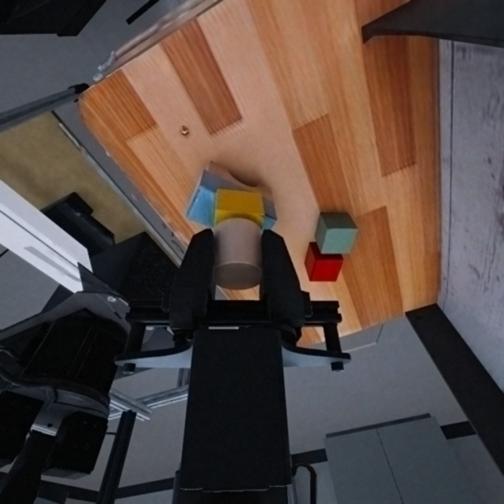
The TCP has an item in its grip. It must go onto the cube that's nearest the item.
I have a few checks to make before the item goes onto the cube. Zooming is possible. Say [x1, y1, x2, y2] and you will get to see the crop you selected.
[170, 160, 310, 300]
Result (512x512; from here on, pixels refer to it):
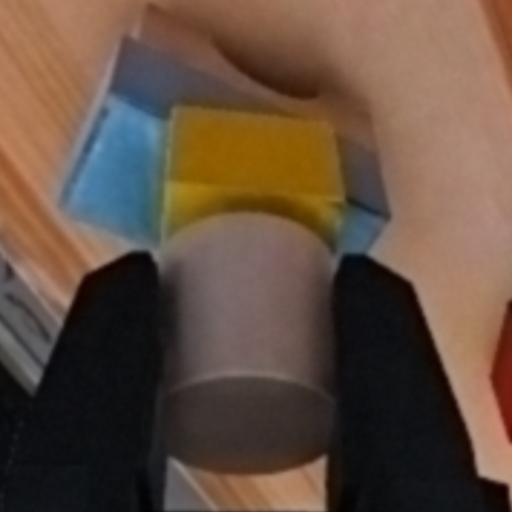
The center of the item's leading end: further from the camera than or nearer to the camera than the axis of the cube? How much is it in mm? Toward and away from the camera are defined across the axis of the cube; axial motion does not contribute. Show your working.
Leading end at (245, 269), cube at (246, 266)
Gap along the axis ≈ 5.4 mm
Pushed straight on, it lands at (245, 250)
Its miss has a component of 15.5 px nearer to the camera
Scale that way ≈ 4.89 px/mm
Offset = 15.5 / 4.89 = 3.2 mm
Final answer: 3.2 mm nearer
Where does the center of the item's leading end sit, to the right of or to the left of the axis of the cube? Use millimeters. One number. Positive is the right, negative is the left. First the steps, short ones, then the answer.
Leading end at (245, 269), cube at (246, 266)
Gap along the axis ≈ 5.4 mm
Pushed straight on, it lands at (245, 250)
Its miss has a component of 1.6 px to the left
Scale that way ≈ 5.96 px/mm
Offset = 1.6 / 5.96 = 0.3 mm
Final answer: -0.3
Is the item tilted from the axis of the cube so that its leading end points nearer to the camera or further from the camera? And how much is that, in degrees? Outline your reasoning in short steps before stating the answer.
If it were straight, the item would be seen about 36° from end-on
It's seen about 50° from end-on
Its back end leans 50 - 36 = 14° further from the camera, so its leading end points nearer to the camera
Final answer: 14° nearer
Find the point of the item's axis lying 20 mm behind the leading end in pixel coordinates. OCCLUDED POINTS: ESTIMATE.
(244, 371)
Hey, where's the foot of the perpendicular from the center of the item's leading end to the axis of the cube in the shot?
(247, 285)
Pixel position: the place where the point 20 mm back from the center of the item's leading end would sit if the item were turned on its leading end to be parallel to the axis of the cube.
(246, 348)
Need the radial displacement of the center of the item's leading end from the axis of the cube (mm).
3.2
